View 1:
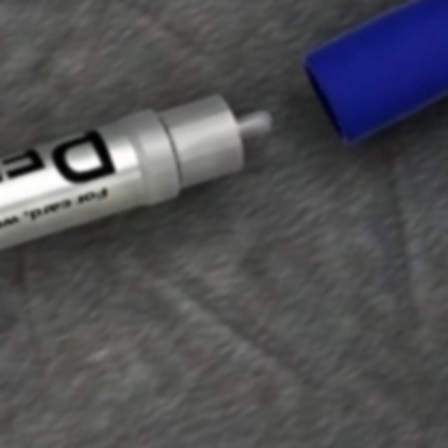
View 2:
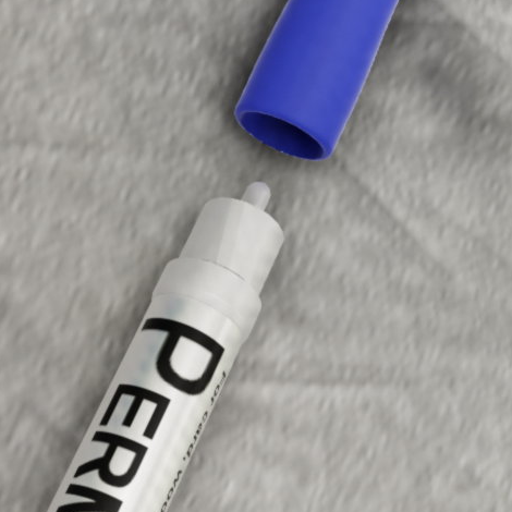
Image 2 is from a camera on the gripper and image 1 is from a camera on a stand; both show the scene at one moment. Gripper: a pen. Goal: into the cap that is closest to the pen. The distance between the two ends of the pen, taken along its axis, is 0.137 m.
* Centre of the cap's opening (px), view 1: [324, 100]
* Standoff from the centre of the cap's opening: 9 mm
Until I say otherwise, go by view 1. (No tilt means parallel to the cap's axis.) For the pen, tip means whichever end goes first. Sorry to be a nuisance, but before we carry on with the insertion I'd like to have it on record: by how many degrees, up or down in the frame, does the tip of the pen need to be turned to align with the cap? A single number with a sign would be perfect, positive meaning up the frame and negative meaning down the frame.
+9°
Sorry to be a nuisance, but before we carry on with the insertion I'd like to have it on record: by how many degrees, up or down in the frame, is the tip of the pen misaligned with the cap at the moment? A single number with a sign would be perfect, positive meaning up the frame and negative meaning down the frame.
-9°
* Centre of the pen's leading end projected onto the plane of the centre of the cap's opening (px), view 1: [321, 93]
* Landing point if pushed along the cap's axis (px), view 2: [286, 132]
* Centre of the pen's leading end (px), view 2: [262, 184]
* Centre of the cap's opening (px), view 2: [281, 135]
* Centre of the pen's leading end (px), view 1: [271, 118]
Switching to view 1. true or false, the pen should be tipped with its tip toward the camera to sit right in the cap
true
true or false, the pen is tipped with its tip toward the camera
false
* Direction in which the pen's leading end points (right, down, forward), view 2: [0.36, -0.80, 0.48]
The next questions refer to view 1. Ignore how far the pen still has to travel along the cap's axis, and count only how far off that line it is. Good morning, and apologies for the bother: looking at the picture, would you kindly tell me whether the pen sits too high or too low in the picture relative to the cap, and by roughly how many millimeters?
Too high, by 1 mm
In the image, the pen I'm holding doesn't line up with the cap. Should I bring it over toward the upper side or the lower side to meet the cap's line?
lower
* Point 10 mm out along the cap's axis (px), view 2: [255, 192]
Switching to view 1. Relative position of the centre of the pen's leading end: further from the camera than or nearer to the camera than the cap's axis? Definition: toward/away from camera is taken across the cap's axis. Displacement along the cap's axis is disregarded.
Nearer
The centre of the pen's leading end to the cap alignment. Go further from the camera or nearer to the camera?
Further
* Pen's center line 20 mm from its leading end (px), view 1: [158, 154]
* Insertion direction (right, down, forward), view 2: [0.40, -0.88, 0.24]
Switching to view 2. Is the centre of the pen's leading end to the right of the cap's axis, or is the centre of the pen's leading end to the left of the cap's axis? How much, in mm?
0 mm
